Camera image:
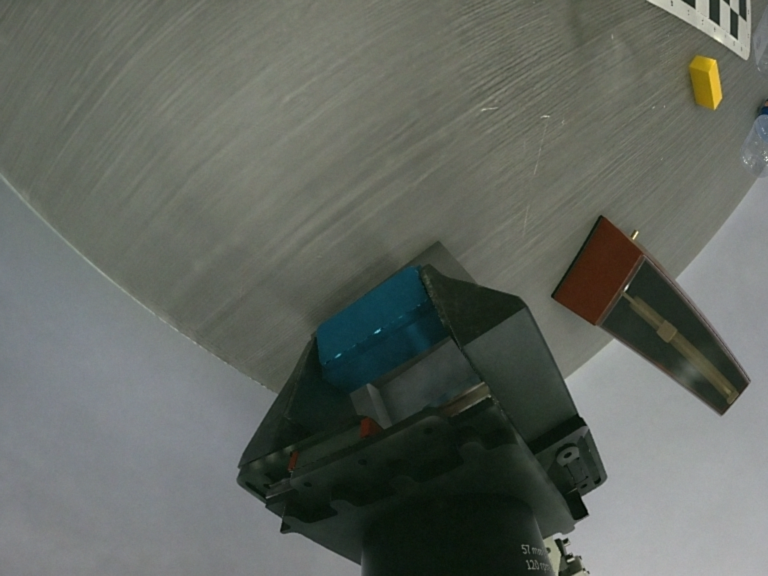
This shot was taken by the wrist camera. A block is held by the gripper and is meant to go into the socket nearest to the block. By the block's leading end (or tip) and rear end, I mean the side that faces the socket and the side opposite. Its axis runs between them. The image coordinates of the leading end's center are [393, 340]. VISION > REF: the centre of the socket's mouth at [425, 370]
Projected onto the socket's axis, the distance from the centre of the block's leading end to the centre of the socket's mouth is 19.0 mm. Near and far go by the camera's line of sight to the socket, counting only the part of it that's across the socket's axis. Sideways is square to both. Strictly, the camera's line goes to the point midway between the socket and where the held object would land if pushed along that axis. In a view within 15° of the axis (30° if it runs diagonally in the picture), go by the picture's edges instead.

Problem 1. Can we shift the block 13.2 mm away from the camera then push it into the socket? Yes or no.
No. That move goes the wrong way. Tilt the block's rear end 3° towards the camera, pivoting on its leading end. Turn it 6° counterclockwise, as seen from its rear end. Move the block 13.2 mm towards the camera. Then push it straight in.
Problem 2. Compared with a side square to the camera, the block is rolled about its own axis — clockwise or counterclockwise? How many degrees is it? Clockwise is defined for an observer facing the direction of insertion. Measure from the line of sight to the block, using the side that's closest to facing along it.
21° clockwise
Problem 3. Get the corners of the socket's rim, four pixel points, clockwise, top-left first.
[364, 380], [463, 311], [497, 356], [384, 431]
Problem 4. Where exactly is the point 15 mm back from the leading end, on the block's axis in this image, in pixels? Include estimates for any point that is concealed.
[377, 325]
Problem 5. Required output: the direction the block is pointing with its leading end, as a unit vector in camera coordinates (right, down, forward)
[0.54, 0.60, 0.60]
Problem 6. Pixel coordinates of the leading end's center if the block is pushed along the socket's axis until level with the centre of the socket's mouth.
[411, 357]
